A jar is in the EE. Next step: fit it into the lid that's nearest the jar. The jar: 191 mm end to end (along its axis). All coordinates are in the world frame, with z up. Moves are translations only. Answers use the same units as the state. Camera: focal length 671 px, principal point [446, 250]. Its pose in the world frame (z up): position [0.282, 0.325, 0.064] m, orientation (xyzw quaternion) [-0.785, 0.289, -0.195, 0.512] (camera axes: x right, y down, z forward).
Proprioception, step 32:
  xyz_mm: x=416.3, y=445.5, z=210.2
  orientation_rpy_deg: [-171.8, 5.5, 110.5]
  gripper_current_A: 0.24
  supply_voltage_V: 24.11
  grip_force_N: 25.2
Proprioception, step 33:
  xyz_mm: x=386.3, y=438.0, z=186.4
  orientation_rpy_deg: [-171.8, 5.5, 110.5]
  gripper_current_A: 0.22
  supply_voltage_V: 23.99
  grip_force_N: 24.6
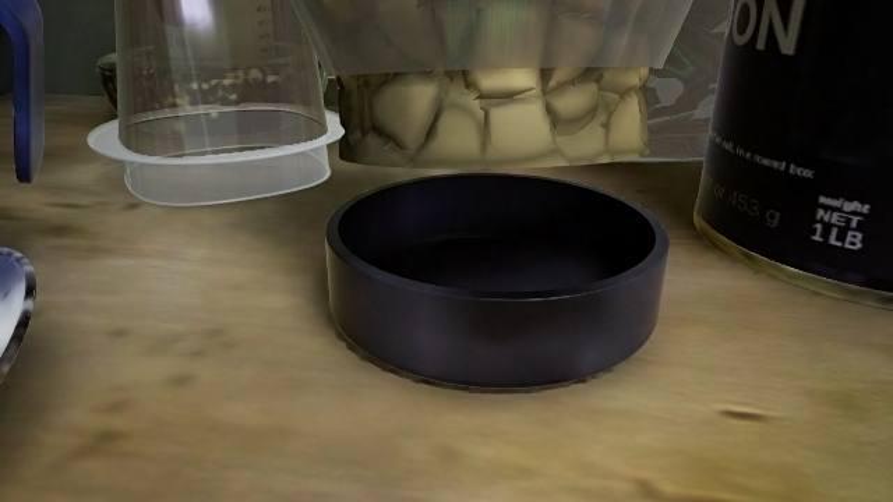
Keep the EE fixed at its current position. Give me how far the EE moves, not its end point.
x=0.0, y=0.0, z=0.0
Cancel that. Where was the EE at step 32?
x=416.3, y=445.5, z=210.2
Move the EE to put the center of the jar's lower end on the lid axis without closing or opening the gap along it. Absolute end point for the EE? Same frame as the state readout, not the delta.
x=385.2, y=435.5, z=186.4
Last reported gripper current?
0.22 A
